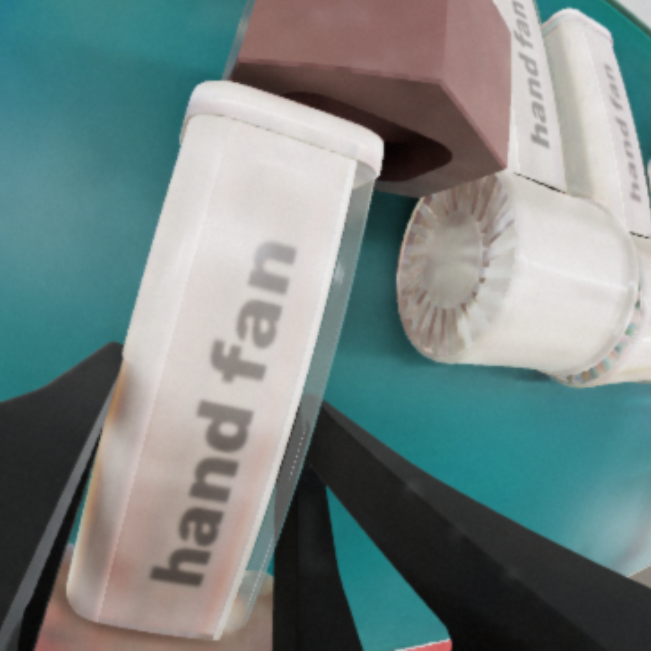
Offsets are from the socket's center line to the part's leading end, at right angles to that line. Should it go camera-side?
No.
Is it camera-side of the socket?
Yes.
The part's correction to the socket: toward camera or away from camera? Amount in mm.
Away from camera, 4.5 mm.
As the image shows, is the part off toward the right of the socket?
No
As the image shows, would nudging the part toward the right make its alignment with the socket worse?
No
